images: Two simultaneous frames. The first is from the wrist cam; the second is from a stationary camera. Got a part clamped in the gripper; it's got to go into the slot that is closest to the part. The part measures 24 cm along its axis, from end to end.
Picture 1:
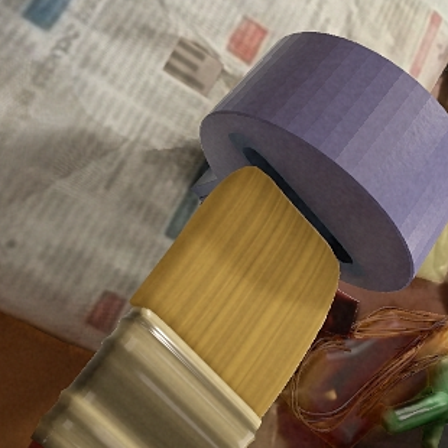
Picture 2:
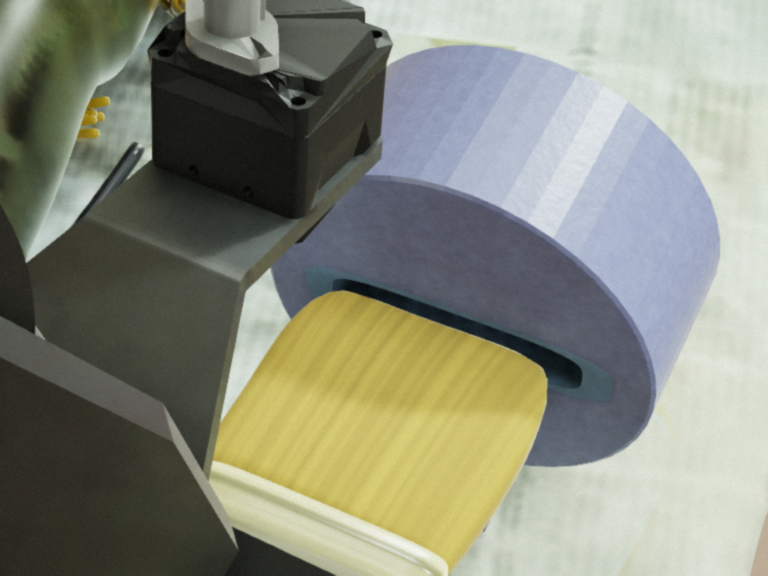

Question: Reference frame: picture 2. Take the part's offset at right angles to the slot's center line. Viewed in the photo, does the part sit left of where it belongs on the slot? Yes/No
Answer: Yes
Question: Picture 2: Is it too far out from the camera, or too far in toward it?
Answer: Too far in toward the camera, 4.8 mm.
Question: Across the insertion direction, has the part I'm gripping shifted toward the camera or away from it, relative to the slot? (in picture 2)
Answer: It has shifted toward the camera.
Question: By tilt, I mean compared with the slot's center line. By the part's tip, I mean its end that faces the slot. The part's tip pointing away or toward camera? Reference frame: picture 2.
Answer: away
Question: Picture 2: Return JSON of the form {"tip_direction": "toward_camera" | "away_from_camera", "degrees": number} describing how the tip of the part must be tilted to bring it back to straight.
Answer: {"tip_direction": "toward_camera", "degrees": 7}
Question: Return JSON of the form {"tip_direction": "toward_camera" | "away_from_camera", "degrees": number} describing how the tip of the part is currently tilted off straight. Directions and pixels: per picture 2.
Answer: {"tip_direction": "away_from_camera", "degrees": 7}
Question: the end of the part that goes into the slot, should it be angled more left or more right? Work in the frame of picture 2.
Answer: left
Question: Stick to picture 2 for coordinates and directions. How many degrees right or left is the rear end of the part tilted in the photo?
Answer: 3° left.
